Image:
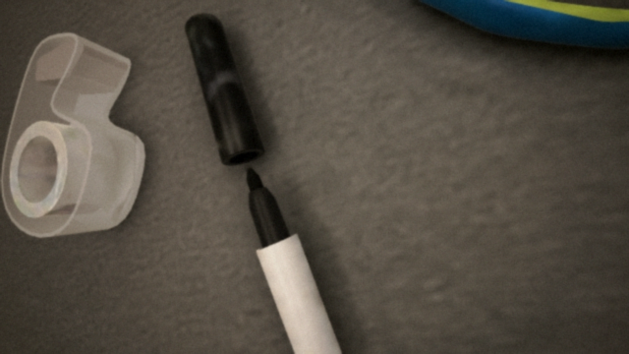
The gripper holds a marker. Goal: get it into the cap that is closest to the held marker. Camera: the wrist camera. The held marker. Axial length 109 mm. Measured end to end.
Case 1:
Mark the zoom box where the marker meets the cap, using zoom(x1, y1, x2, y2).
zoom(160, 100, 360, 300)
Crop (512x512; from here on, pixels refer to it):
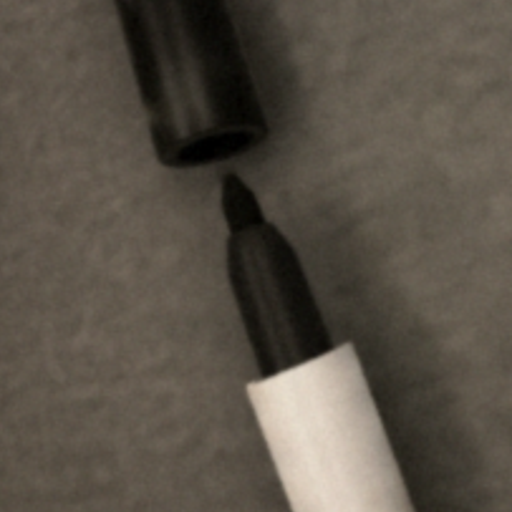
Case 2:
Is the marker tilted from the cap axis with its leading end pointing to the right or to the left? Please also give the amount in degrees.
left, 3 degrees
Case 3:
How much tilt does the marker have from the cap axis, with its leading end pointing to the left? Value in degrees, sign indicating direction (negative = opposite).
3
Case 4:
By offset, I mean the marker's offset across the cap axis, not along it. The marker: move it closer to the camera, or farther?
Farther
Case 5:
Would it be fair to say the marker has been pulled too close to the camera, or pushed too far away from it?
pulled
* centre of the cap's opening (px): (215, 147)
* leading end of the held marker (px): (228, 175)
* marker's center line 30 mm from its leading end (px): (324, 423)
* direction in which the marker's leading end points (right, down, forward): [-0.38, -0.91, 0.13]
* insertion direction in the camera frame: [-0.33, -0.93, 0.15]
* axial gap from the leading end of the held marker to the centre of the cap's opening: 6 mm
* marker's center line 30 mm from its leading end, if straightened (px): (309, 429)
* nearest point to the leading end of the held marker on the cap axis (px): (230, 192)
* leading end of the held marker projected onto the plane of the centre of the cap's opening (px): (212, 126)
